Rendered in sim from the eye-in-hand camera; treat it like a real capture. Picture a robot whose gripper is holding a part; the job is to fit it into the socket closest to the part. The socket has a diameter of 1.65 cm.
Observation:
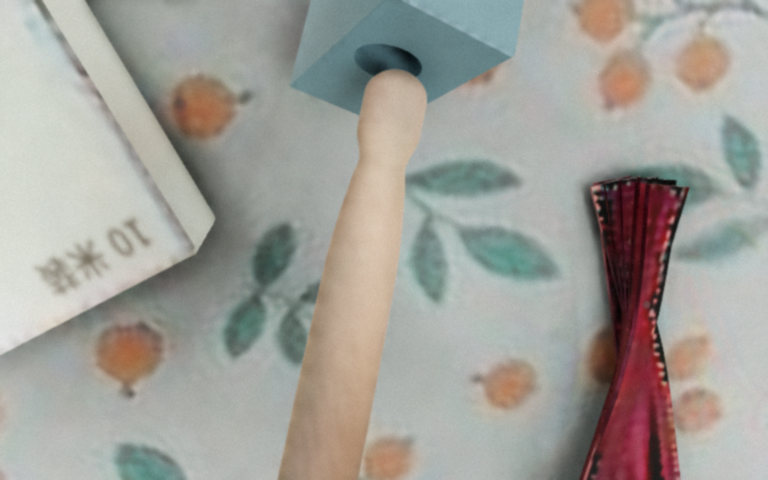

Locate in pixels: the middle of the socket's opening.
(387, 63)
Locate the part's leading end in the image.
(400, 72)
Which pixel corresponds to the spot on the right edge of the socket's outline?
(421, 70)
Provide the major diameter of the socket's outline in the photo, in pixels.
69
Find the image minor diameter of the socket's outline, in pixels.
34
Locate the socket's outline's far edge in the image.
(384, 79)
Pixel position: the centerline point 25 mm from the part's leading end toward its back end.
(380, 173)
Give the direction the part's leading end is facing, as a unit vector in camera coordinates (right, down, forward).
[0.19, -0.96, 0.18]
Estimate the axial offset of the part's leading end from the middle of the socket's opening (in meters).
0.0029
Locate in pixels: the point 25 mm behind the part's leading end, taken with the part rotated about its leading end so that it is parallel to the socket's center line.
(379, 172)
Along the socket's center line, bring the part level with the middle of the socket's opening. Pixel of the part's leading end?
(403, 61)
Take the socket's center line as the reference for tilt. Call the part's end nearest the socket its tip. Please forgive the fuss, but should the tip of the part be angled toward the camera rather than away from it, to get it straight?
No
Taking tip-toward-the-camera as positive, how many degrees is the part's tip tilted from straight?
2.8 degrees
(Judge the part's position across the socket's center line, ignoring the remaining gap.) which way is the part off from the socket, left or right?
right
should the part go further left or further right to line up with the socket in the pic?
further left
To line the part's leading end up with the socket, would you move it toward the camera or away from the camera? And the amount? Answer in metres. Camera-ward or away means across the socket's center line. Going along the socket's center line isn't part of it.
0.0024 m away
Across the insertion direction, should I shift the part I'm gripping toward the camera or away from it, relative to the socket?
I should shift it away from the camera.
